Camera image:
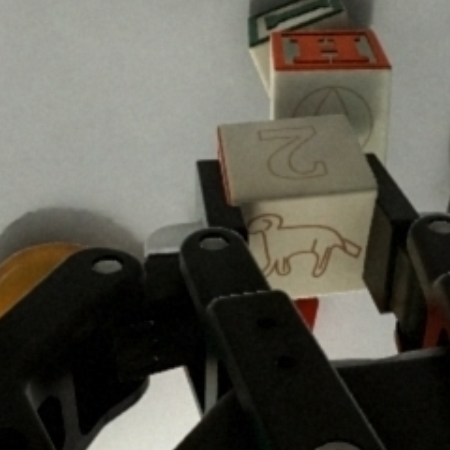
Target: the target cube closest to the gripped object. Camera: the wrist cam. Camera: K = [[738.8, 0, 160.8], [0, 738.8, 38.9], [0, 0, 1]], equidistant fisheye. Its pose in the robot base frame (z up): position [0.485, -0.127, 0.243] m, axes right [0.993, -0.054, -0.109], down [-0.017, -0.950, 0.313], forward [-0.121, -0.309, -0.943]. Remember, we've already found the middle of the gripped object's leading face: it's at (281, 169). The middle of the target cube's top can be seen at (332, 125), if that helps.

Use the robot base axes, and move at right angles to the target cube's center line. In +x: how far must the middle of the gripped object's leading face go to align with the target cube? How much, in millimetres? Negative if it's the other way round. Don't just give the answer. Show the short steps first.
Move right ≈ 14.0 mm, along [0.99, 0.16, 0.00]
Move away from the camera ≈ -5.1 mm, along [0.16, -0.99, 0.00]
x: 14.0 × 0.99 + -5.1 × 0.16 = 13.0 mm
Final answer: 13.0
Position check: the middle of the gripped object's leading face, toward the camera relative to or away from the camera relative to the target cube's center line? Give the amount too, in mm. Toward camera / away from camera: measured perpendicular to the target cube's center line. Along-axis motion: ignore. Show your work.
Leading end at (281, 169), target cube at (332, 125)
Gap along the axis ≈ 8.9 mm
Pushed straight on, it lands at (279, 152)
Its miss has a component of 18.2 px away from the camera
Scale that way ≈ 3.56 px/mm
Offset = 18.2 / 3.56 = 5.1 mm
Final answer: Away, 5.1 mm
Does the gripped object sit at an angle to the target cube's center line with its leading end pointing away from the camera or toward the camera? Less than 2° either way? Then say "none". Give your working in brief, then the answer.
Leading end at (281, 169)
30 mm back along its center line: (303, 248)
If it were straight, that would be at (286, 238)
The difference has a component of 14.2 px away from the camera
At about 3.94 px/mm, that's 14.2 / 3.94 = 3.6 mm
Its rear end leans asin(3.6 / 30) = 7° that way, so its leading end points toward the camera
Final answer: Toward
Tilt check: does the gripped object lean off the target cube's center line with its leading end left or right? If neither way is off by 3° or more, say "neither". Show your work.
Leading end at (281, 169)
30 mm back along its center line: (303, 248)
If it were straight, that would be at (286, 238)
The difference has a component of 15.5 px right
At about 4.81 px/mm, that's 15.5 / 4.81 = 3.2 mm
Its rear end leans asin(3.2 / 30) = 6° that way, so its leading end points left
Final answer: Left
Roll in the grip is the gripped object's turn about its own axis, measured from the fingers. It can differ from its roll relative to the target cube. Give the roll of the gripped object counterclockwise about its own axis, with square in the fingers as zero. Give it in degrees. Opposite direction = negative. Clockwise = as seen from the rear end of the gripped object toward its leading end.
3
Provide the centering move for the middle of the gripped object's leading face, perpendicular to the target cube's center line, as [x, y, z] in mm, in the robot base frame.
[13.0, 7.3, 0.0]
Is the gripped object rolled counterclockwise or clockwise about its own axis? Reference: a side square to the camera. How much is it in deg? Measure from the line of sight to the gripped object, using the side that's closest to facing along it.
Clockwise, 14°
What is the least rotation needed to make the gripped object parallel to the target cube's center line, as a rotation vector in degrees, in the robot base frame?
[-6, -7, 0]
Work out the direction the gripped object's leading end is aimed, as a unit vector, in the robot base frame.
[-0.13, 0.10, -0.99]
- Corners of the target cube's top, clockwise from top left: (272, 68), (393, 66), (386, 178), (272, 180)
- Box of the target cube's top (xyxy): [272, 66, 393, 180]
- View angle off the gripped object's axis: 35°
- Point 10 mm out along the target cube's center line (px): (336, 143)
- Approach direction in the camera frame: [0.11, -0.31, 0.94]
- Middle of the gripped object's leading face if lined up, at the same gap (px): (335, 141)
